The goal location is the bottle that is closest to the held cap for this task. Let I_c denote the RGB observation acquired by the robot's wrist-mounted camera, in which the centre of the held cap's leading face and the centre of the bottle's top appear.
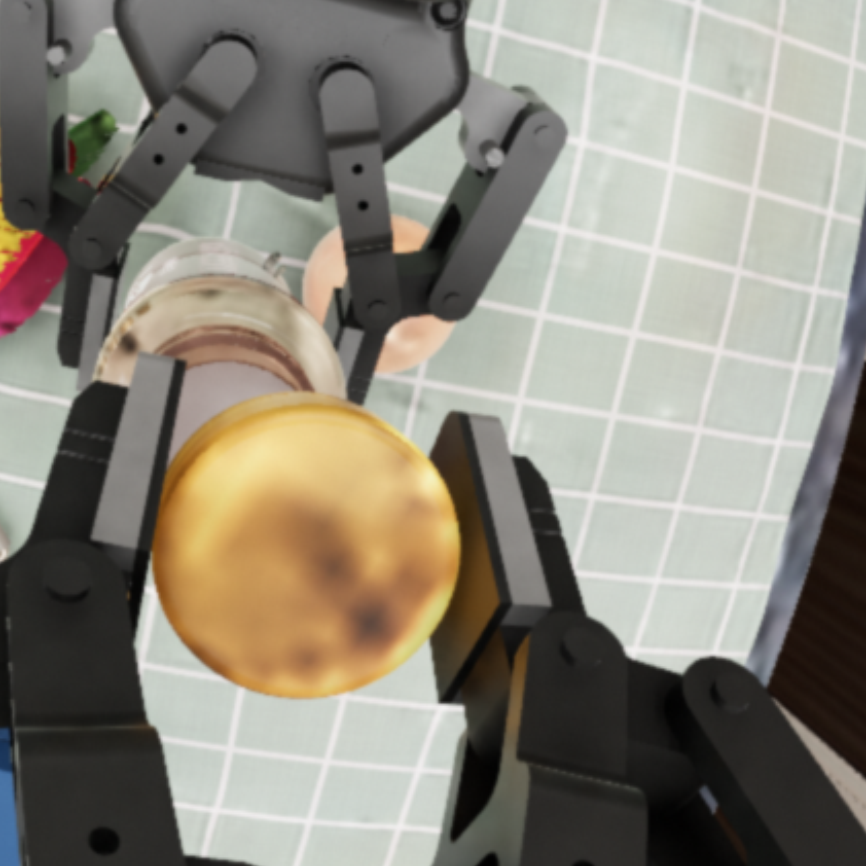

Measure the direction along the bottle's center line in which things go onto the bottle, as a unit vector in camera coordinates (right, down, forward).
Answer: [-0.14, -0.04, 0.99]
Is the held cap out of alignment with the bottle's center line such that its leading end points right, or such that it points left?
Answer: Left
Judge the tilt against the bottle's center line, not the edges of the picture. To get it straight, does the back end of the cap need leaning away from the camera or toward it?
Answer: Away from the camera
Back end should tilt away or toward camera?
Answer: away
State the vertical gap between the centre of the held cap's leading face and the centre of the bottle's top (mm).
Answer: 34.4 mm
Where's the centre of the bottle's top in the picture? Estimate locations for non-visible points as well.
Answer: (225, 456)
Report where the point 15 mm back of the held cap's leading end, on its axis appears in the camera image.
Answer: (308, 557)
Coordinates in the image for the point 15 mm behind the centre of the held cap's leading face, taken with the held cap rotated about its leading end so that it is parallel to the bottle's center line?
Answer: (307, 573)
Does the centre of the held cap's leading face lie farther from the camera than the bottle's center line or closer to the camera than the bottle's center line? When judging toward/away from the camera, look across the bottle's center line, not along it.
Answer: Farther
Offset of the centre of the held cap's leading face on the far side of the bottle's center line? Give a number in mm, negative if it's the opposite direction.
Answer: +2.2
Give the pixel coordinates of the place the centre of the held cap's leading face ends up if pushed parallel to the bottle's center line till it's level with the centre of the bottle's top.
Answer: (276, 460)
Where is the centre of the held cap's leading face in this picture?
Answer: (295, 530)
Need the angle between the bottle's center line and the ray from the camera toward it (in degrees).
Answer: 17°
